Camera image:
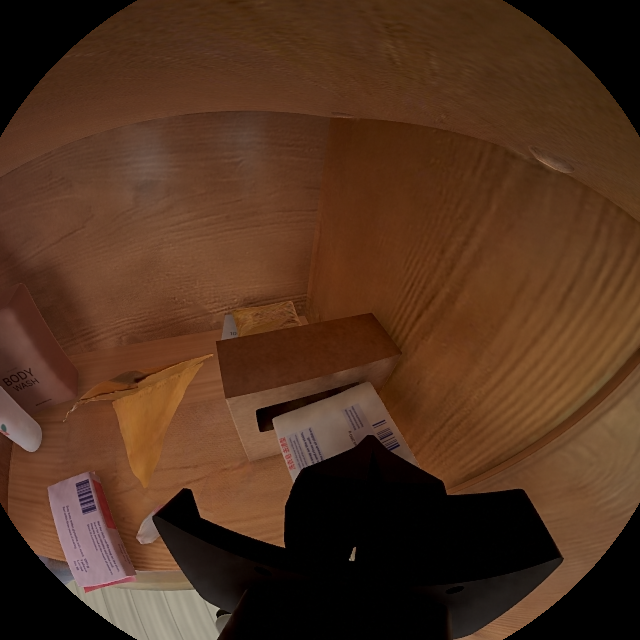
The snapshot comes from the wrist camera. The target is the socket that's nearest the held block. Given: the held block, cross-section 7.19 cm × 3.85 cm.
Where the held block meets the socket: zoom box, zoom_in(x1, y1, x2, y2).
zoom_in(200, 290, 400, 490)
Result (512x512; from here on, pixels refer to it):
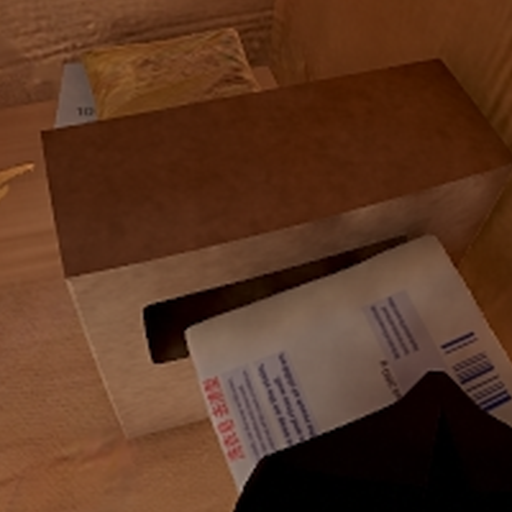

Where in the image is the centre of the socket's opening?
(276, 305)

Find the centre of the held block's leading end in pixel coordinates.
(314, 306)

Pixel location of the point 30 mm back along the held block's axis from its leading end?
(357, 398)

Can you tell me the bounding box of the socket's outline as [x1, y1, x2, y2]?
[140, 231, 411, 366]

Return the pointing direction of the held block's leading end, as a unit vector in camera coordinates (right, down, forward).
[-0.37, -0.64, 0.68]

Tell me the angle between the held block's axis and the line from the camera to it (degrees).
66°

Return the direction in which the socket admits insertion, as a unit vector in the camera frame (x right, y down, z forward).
[-0.38, -0.66, 0.65]

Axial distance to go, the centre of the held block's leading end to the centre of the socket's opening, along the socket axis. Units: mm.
2.9 mm

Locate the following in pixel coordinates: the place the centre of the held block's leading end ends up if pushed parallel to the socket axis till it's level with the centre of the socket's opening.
(310, 297)

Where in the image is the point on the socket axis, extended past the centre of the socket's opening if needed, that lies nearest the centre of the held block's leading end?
(280, 314)

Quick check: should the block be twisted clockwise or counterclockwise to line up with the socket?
clockwise

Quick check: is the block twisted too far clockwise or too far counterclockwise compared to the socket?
counterclockwise

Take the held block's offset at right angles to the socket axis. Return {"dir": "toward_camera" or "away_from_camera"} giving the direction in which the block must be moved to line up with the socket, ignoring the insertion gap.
{"dir": "toward_camera"}

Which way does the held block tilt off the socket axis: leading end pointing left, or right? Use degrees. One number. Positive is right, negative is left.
0

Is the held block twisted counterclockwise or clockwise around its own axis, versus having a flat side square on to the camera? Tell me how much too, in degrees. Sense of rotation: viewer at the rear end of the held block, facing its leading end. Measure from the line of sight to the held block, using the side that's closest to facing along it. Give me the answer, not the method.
clockwise, 5°

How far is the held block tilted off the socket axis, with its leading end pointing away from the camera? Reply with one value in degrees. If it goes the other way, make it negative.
2

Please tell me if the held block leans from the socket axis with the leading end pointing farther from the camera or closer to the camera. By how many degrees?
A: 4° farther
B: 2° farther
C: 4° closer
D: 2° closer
B
